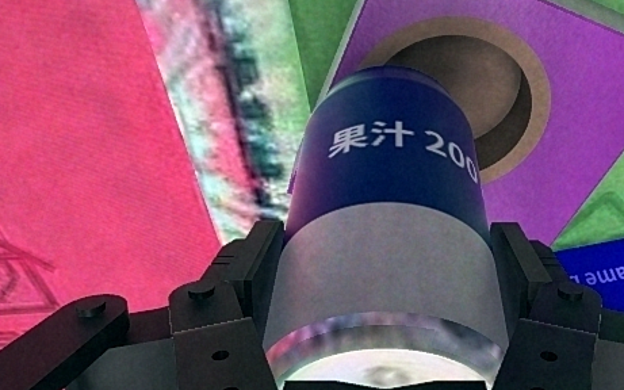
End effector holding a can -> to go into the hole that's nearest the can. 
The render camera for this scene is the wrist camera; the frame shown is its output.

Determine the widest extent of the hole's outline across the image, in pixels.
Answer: 167 px
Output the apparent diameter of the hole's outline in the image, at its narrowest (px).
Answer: 141 px
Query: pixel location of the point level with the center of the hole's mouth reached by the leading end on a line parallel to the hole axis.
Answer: [388, 117]
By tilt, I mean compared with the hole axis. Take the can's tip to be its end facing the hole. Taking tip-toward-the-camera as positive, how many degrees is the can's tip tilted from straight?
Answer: 5 degrees
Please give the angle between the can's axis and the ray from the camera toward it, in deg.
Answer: 37°
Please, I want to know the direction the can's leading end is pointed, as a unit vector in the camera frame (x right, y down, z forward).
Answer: [-0.01, -0.61, 0.79]
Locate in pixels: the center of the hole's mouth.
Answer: [448, 111]
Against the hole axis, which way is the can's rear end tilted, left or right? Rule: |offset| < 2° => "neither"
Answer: neither
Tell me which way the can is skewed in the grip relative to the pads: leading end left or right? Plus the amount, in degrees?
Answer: 0°
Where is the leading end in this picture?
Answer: [388, 126]
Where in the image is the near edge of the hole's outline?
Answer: [445, 35]
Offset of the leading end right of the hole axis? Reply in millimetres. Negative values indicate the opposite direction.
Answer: -21.3
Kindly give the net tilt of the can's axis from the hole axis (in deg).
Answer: 5°
